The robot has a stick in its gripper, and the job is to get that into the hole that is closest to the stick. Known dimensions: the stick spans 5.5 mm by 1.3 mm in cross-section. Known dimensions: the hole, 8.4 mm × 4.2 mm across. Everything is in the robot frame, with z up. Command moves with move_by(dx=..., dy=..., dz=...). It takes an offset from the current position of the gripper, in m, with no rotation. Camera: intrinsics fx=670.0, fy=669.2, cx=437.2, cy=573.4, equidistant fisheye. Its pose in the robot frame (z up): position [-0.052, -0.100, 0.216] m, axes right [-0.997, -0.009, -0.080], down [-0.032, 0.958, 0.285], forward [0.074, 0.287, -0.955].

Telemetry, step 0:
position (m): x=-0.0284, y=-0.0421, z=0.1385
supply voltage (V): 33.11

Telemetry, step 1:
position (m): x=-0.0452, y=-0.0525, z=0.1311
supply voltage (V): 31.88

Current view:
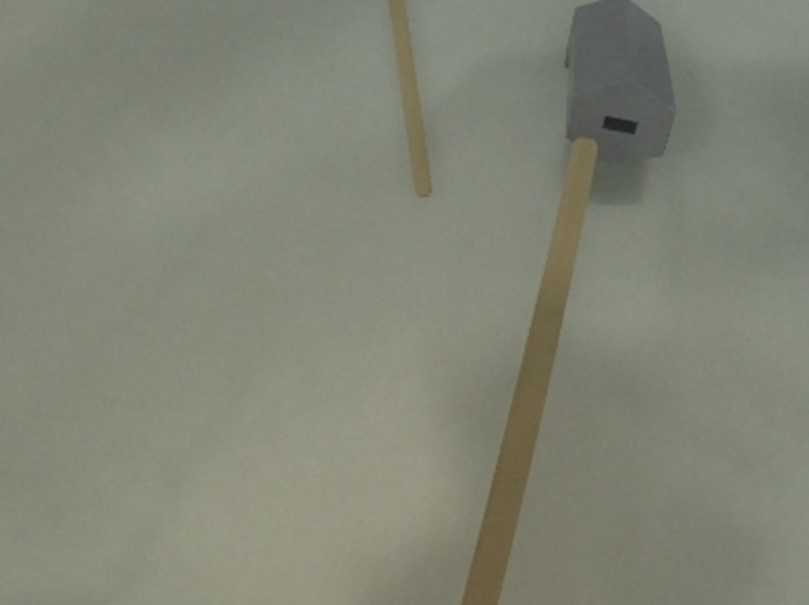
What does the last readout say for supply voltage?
31.88 V
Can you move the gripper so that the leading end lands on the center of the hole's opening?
move_by(dx=-0.0102, dy=-0.0100, dz=-0.0128)
